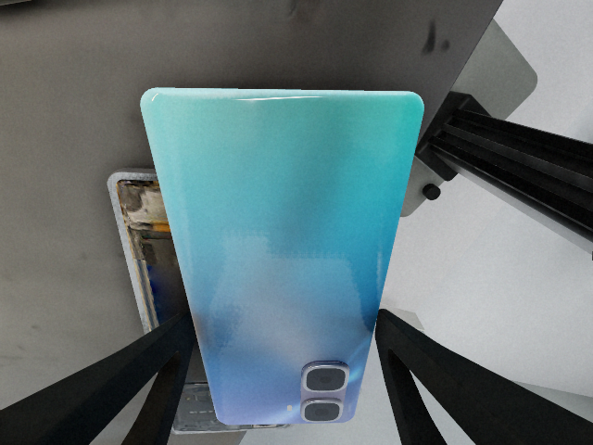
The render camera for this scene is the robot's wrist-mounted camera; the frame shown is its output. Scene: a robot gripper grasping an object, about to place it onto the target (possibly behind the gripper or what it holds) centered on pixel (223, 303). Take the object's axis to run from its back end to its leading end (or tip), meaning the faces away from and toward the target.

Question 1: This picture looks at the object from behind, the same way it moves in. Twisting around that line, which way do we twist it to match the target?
Clockwise.
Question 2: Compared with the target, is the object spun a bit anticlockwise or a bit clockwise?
anticlockwise
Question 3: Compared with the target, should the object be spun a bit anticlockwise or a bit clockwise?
clockwise
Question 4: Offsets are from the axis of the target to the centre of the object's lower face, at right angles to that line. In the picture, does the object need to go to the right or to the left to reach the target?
It needs to go to the left.
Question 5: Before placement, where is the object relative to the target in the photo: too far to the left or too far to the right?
It's too far to the right.
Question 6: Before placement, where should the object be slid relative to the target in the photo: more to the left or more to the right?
It should be slid more to the left.
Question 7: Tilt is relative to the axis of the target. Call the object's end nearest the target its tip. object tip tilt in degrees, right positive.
3
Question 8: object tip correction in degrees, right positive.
-3
